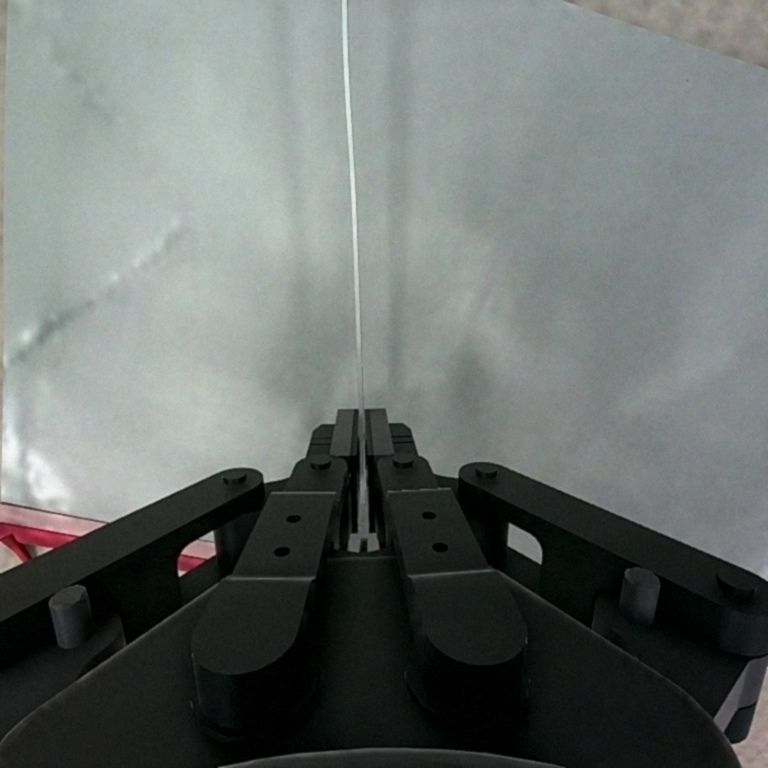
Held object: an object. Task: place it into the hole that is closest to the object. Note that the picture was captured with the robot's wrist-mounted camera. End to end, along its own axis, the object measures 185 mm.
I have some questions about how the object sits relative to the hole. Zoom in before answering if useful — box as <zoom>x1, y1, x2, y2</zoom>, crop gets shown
<zoom>220, 350, 480, 610</zoom>
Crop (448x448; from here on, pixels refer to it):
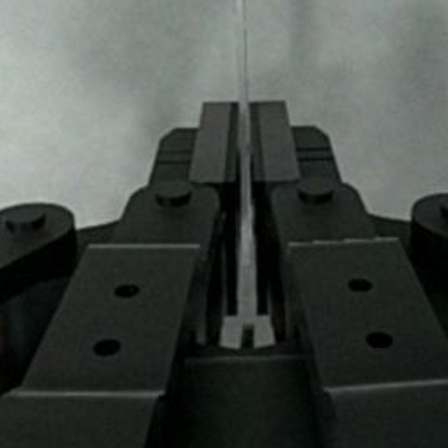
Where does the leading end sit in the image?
(246, 260)
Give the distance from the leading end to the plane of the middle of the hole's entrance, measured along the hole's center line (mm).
18.9
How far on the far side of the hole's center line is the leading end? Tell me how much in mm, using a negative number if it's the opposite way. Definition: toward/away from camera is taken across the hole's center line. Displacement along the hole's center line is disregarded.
2.6
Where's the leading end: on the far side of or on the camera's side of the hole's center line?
far side
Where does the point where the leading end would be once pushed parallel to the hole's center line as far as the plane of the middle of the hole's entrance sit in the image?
(247, 342)
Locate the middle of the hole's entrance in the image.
(246, 350)
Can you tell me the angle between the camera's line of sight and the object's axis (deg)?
57
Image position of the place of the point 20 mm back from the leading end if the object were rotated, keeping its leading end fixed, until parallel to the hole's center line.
(246, 167)
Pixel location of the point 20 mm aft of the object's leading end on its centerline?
(243, 168)
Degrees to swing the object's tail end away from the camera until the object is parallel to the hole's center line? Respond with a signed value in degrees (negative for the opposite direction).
0
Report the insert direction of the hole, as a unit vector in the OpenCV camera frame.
[-0.01, 0.94, 0.33]
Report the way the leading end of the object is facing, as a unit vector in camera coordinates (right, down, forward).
[0.01, 0.94, 0.33]
